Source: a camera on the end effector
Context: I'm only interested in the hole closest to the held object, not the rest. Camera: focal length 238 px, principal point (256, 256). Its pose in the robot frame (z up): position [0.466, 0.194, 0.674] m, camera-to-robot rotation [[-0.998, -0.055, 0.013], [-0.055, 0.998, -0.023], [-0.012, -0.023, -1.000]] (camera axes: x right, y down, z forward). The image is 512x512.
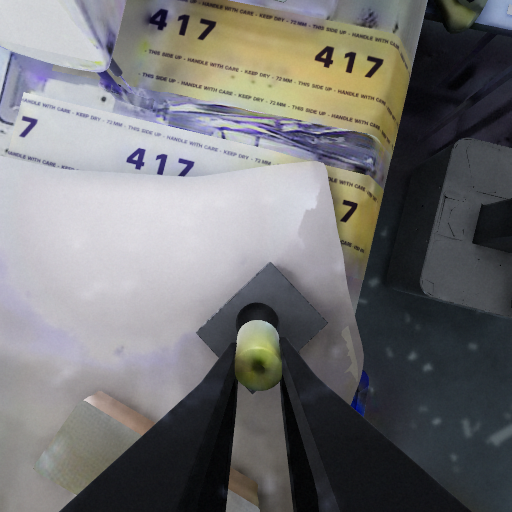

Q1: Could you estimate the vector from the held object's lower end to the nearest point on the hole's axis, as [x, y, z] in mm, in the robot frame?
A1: [0.4, 0.3, 0.0]
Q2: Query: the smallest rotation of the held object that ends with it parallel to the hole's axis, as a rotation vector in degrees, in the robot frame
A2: [14, 1, 0]
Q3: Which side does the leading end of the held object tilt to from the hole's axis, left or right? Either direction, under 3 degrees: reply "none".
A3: none
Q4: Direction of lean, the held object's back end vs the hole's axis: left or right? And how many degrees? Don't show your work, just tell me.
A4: 0.1 degrees left
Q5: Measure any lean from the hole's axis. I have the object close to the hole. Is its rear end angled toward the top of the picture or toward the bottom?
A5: Bottom
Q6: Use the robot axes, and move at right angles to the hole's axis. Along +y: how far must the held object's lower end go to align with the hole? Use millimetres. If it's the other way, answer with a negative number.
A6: 0.3
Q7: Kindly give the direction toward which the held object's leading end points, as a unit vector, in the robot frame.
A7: [0.01, -0.25, -0.97]
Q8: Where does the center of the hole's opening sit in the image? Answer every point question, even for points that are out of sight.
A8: (257, 325)
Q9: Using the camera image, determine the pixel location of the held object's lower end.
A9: (258, 339)
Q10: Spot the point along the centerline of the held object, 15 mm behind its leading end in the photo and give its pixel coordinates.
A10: (258, 359)
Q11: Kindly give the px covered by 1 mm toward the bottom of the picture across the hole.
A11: 1.7
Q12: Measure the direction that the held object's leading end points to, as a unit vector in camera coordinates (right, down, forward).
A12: [0.01, -0.23, 0.97]
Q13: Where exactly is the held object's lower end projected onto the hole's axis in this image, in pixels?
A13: (257, 339)
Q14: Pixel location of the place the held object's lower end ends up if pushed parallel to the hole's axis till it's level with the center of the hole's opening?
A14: (258, 324)
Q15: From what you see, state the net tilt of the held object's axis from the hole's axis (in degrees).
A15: 14.3
